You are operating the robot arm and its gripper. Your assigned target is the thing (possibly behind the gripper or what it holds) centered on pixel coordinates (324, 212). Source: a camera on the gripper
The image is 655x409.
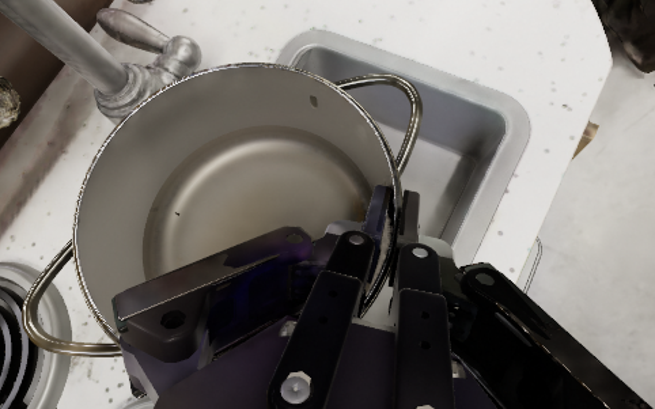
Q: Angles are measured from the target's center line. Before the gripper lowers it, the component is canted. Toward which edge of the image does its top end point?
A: Right

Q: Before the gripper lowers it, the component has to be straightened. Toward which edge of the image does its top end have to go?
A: Left

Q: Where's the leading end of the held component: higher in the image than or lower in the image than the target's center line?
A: lower

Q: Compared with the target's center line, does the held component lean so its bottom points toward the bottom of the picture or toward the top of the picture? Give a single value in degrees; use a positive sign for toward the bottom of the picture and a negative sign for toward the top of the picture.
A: 2.1

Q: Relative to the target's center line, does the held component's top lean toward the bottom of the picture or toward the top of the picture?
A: up
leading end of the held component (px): (266, 240)
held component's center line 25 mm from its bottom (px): (254, 227)
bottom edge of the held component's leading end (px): (261, 347)
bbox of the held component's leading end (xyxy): [169, 150, 366, 346]
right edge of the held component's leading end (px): (367, 238)
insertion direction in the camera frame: [0.17, 0.31, 0.93]
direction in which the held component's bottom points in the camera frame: [0.10, 0.35, 0.93]

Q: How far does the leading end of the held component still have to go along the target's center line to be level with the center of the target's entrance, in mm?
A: Unclear from this far: probably 31 to 61 mm. A closer look would settle it.
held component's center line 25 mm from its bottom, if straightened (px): (251, 229)
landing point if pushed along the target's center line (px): (290, 258)
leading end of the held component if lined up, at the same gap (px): (308, 184)
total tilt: 4.6 degrees
